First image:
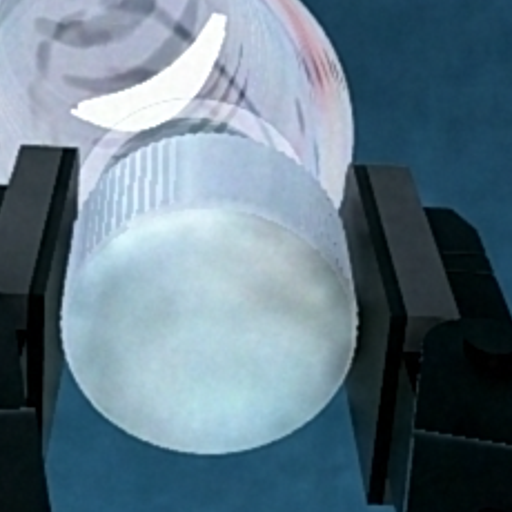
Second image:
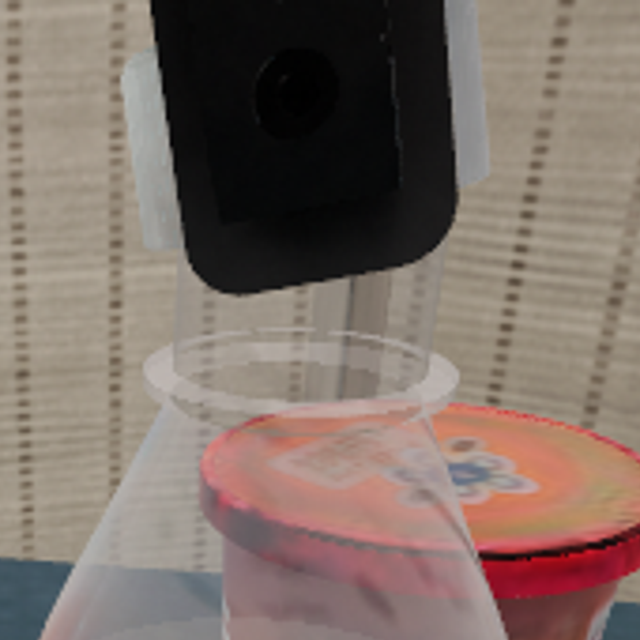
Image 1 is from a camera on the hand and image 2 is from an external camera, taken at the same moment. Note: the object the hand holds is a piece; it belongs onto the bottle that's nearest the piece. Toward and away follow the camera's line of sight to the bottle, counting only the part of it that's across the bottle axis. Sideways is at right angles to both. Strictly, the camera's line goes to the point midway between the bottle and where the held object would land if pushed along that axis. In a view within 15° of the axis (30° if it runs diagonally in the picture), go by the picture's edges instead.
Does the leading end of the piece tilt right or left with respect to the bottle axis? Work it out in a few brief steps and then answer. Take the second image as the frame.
Leading end at x=310, y=212
10 mm back along its center line: x=298, y=105
If it were straight, that would be at x=321, y=103
The difference has a component of 23.1 px left
At about 10.81 px/mm, that's 23.1 / 10.81 = 2.1 mm
Its tail end leans asin(2.1 / 10) = 12° that way, so its leading end points right
=> right

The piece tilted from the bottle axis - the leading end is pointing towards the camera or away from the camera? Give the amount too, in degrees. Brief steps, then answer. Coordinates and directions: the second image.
If it were straight, the piece would be seen about 80° from end-on
It's seen about 86° from end-on
Its tail end leans 86 - 80 = 6° away from the camera, so its leading end points towards the camera
=> towards, 6 deg

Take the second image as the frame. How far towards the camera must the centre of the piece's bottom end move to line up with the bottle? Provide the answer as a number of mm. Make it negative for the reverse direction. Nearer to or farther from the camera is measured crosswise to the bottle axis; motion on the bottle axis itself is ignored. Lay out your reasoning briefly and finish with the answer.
The second image: leading end at x=310, y=212, bottle at x=297, y=363
The first image: leading end at x=208, y=256, bottle at x=192, y=221
Let g be the gap along the axis, d the offset away from the second image's camera, and s the offset to the right in the second image
s ≈ -0.2 mm
In the second image it looks 14.6 mm out along the axis: 0.96 g + 0.28 d = 14.6
In the first image it looks 0.3 mm across the axis (right is positive): -0.94 d + 0.34 s = 0.3
Solving: g = 15.3 mm, d = -0.4 mm
=> -0.4
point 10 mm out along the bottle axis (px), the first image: x=200, y=242
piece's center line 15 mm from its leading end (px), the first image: x=208, y=323
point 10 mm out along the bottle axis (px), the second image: x=307, y=266
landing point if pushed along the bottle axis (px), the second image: x=295, y=364
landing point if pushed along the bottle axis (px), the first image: x=194, y=222

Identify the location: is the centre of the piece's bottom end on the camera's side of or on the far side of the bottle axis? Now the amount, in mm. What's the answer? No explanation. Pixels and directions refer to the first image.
far side, 0.3 mm
